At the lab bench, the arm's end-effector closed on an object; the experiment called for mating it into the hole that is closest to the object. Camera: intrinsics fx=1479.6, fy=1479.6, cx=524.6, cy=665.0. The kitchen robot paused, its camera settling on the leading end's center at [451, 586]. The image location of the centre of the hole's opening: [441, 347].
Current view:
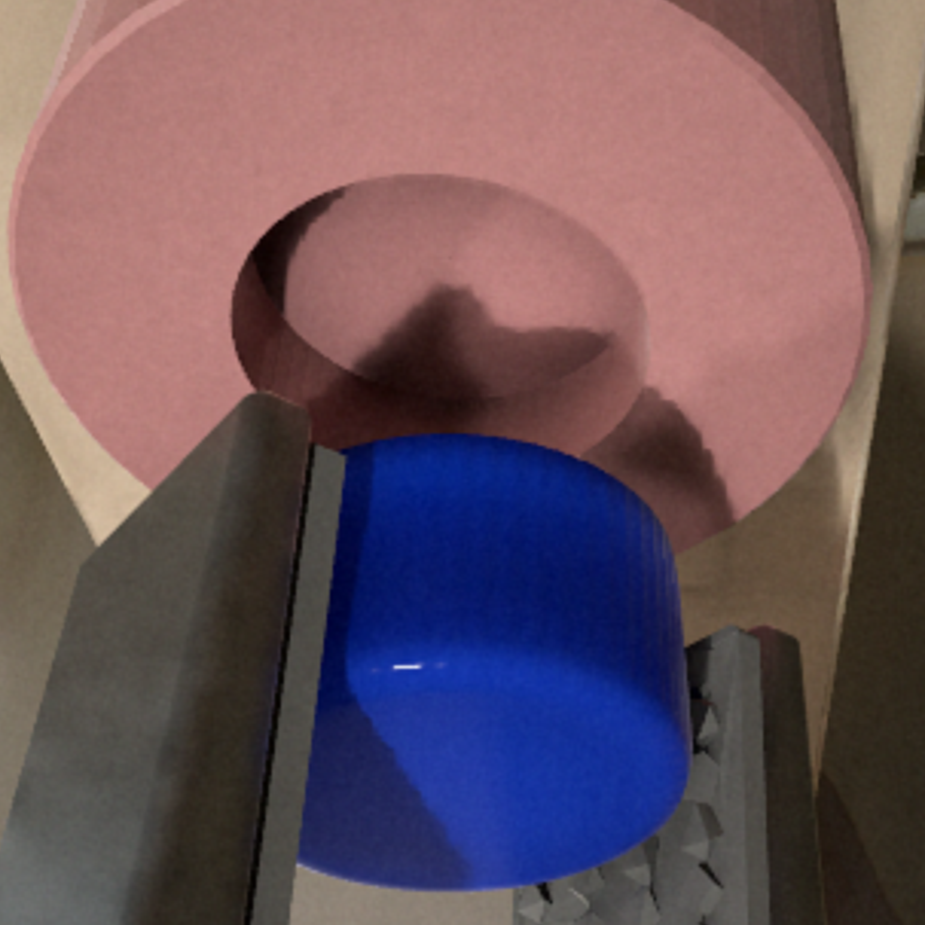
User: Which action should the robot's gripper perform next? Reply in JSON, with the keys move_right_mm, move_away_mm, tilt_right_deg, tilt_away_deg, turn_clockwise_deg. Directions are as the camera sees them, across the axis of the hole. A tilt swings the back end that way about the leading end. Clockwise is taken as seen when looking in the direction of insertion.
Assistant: {"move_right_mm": -2.4, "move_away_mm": -1.9, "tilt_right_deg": -4, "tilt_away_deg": 0, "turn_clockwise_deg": 0}
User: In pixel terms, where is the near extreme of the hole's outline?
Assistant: [455, 175]
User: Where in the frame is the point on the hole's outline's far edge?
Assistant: [430, 484]
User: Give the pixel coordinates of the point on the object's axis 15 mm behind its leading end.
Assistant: [451, 773]
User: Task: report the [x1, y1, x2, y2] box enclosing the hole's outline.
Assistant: [230, 173, 650, 485]
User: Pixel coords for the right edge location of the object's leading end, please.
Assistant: [672, 595]
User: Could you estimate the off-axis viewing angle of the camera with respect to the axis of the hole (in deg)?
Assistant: 44°
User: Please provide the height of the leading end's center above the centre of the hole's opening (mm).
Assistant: 21 mm
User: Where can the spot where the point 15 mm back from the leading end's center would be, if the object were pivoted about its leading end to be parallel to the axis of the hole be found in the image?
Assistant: [435, 772]
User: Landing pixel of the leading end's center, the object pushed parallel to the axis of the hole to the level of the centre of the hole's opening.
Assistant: [470, 368]
